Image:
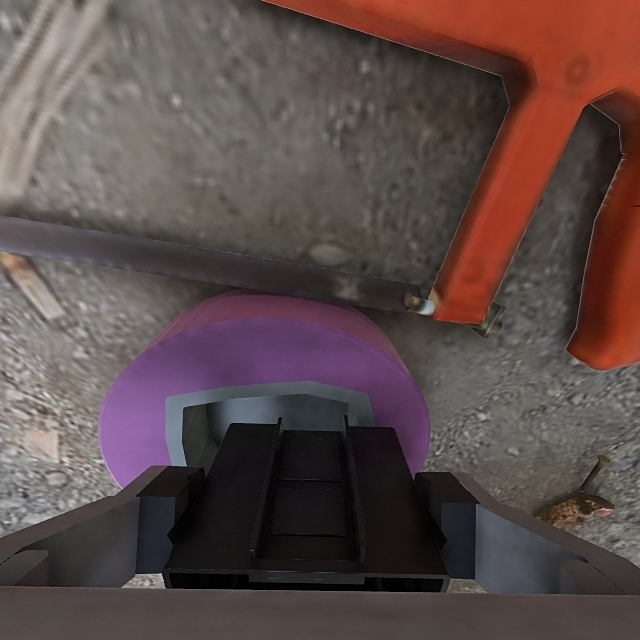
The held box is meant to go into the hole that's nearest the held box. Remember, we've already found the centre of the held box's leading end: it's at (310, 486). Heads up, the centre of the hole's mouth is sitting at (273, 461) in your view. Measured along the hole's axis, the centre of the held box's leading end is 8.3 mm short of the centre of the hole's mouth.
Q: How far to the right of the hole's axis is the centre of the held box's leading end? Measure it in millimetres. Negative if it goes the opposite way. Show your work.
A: Leading end at (310, 486), hole at (273, 461)
Gap along the axis ≈ 8.3 mm
Pushed straight in, it lands at (310, 467)
Its miss has a component of 36.4 px to the right
Scale that way ≈ 2.26 px/mm
Offset = 36.4 / 2.26 = 16.1 mm
Answer: 16.1
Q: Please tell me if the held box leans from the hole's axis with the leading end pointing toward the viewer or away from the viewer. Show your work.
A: Leading end at (310, 486)
30 mm back along its center line: (307, 574)
If it were straight, that would be at (314, 580)
The difference has a component of 5.3 px toward the viewer
At about 1.48 px/mm, that's 5.3 / 1.48 = 3.6 mm
Its rear end leans asin(3.6 / 30) = 7° that way, so its leading end points away from the viewer
Answer: Away
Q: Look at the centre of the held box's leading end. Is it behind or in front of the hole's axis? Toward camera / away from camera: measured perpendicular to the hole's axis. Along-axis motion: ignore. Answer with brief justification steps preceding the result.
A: Leading end at (310, 486), hole at (273, 461)
Gap along the axis ≈ 8.3 mm
Pushed straight in, it lands at (310, 467)
Its miss has a component of 7.4 px away from the viewer
Scale that way ≈ 1.48 px/mm
Offset = 7.4 / 1.48 = 5.0 mm
Answer: Behind
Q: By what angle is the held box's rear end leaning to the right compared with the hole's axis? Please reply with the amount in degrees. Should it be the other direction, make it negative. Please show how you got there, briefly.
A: Leading end at (310, 486)
30 mm back along its center line: (307, 574)
If it were straight, that would be at (314, 580)
The difference has a component of 7.2 px to the left
At about 3.15 px/mm, that's 7.2 / 3.15 = 2.3 mm
Its rear end leans asin(2.3 / 30) = 4° that way, so its leading end points to the right
Answer: -4
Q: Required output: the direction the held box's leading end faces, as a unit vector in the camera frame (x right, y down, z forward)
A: [0.00, -0.33, 0.94]
